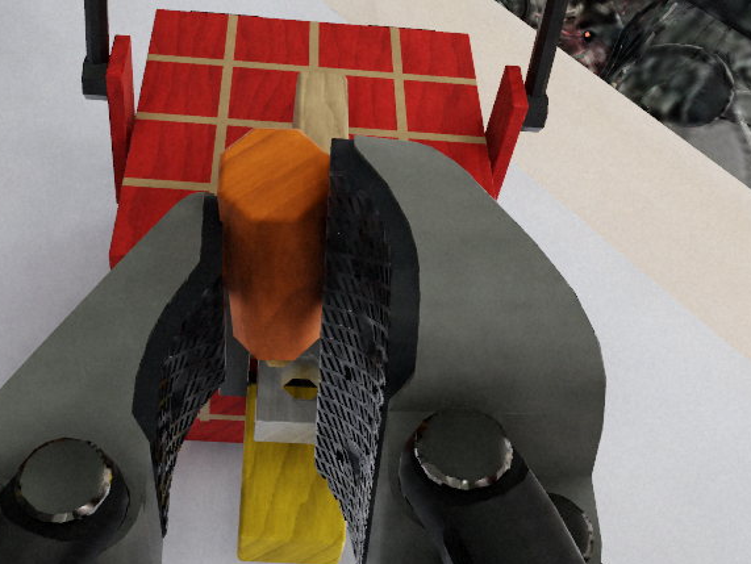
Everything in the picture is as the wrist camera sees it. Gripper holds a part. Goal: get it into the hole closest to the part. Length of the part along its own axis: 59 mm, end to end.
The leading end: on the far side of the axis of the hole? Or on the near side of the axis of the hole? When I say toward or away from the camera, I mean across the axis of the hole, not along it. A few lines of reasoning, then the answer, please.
Leading end at (277, 358), hole at (303, 377)
Gap along the axis ≈ 9.0 mm
Pushed straight in, it lands at (274, 387)
Its miss has a component of 13.1 px to the near side
Scale that way ≈ 4.94 px/mm
Offset = 13.1 / 4.94 = 2.7 mm
So: Near side
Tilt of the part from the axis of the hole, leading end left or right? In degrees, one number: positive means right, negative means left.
2
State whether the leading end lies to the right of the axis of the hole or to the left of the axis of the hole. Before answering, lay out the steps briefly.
Leading end at (277, 358), hole at (303, 377)
Gap along the axis ≈ 9.0 mm
Pushed straight in, it lands at (274, 387)
Its miss has a component of 27.5 px left
Scale that way ≈ 5.75 px/mm
Offset = 27.5 / 5.75 = 4.8 mm
So: Left
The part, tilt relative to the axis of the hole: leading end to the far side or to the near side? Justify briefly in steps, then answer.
If it were straight, the part would be seen about 34° from end-on
It's seen about 21° from end-on
Its tail end leans 34 - 21 = 13° to the near side, so its leading end points to the far side
So: Far side
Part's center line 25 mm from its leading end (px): (276, 295)
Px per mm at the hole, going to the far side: 4.9
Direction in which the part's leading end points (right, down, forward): [-0.03, 0.51, 0.86]
